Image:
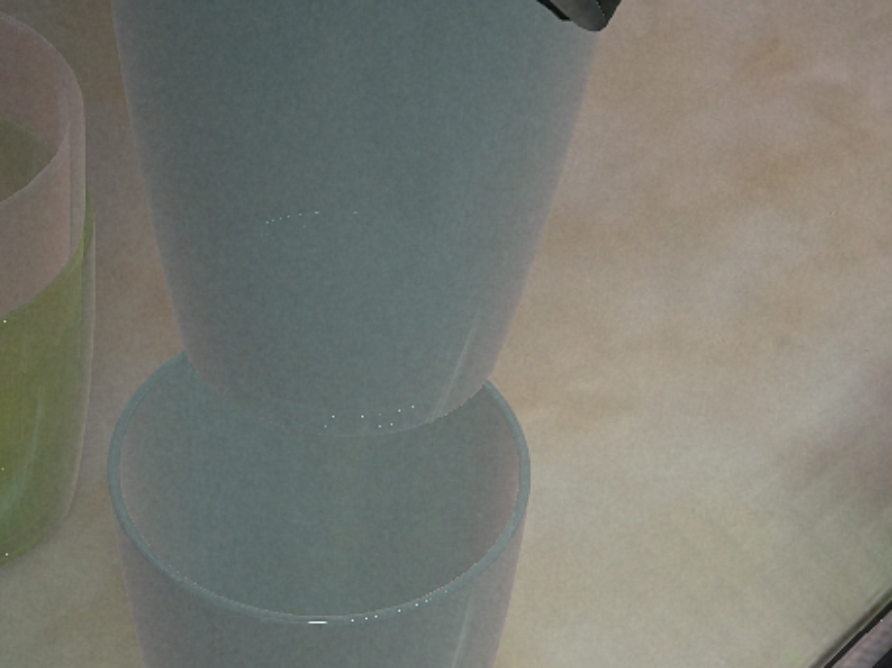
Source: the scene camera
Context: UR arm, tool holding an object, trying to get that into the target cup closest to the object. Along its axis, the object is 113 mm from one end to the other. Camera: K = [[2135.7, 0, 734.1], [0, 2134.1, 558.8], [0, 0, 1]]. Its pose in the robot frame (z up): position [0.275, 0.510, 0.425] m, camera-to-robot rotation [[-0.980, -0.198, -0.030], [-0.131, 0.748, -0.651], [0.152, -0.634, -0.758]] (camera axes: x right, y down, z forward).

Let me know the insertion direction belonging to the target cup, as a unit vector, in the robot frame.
[0.00, 0.00, -1.00]
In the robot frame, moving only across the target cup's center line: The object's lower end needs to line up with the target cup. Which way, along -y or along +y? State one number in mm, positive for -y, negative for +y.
-3.2
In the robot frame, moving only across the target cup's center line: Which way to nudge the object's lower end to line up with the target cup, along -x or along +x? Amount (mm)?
2.4 mm +x
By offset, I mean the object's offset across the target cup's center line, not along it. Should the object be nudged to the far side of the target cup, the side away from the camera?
No
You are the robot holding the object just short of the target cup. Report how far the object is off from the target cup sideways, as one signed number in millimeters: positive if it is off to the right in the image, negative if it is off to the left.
+3.2 mm
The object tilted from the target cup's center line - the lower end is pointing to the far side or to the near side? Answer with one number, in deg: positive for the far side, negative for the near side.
-2.5
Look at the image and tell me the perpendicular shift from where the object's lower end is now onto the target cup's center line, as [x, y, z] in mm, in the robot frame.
[2.4, 3.2, 0.0]
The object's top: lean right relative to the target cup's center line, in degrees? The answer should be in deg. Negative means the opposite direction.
1.6
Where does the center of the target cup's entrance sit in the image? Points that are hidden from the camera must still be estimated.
(323, 459)
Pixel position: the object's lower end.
(342, 327)
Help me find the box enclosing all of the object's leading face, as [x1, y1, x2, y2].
[178, 225, 501, 439]
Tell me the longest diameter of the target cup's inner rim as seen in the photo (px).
399
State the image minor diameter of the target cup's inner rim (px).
291
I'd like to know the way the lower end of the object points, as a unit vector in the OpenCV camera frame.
[-0.17, 0.67, 0.73]
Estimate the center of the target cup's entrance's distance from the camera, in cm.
41.9 cm
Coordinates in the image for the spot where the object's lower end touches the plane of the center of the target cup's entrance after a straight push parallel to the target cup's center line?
(340, 449)
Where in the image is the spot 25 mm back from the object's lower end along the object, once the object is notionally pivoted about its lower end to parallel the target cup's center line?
(343, 223)
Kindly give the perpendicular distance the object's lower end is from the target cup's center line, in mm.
4.1
